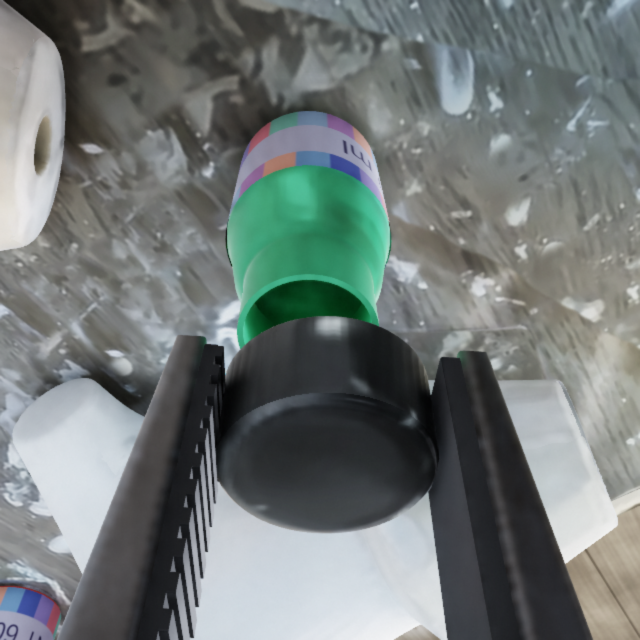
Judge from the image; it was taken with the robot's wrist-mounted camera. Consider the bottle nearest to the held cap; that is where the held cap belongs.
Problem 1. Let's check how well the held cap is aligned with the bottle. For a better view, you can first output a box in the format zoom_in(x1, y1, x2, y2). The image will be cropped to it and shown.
zoom_in(160, 240, 450, 530)
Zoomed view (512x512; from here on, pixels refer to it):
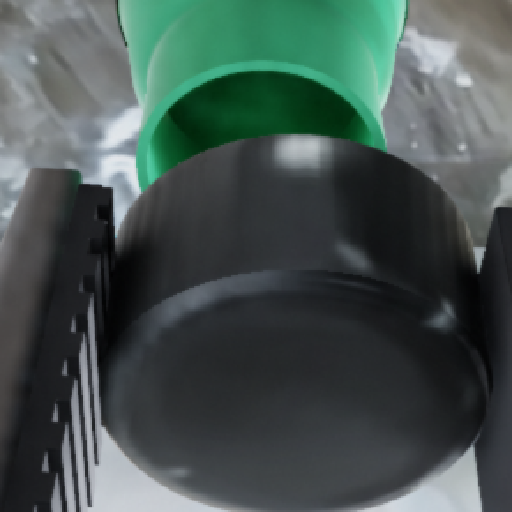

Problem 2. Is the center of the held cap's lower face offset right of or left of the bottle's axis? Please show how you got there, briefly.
Leading end at [293, 269], bottle at [262, 168]
Gap along the axis ≈ 17.2 mm
Pushed straight on, it lands at [289, 167]
Its miss has a component of 27.8 px right
Scale that way ≈ 8.99 px/mm
Offset = 27.8 / 8.99 = 3.1 mm
=> right

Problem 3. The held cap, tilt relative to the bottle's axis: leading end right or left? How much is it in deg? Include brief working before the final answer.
Leading end at [293, 269]
10 mm back along its center line: [294, 348]
If it were straight, that would be at [295, 341]
The difference has a component of 1.3 px left
At about 10.84 px/mm, that's 1.3 / 10.84 = 0.1 mm
Its tail end leans asin(0.1 / 10) = 1° that way, so its leading end points right
=> right, 1 deg

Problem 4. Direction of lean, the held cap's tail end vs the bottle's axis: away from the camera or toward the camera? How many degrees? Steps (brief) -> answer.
Leading end at [293, 269]
10 mm back along its center line: [294, 348]
If it were straight, that would be at [295, 341]
The difference has a component of 7.3 px away from the camera
At about 7.8 px/mm, that's 7.3 / 7.8 = 0.9 mm
Its tail end leans asin(0.9 / 10) = 5° that way, so its leading end points toward the camera
=> away, 5 deg

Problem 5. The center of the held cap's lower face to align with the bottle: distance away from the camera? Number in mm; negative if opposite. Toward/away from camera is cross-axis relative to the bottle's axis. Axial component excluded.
0.1
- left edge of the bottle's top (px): [134, 170]
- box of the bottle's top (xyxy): [134, 60, 388, 264]
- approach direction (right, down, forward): [-0.01, -0.57, 0.82]
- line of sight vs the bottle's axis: 36 deg
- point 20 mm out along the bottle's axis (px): [261, 290]
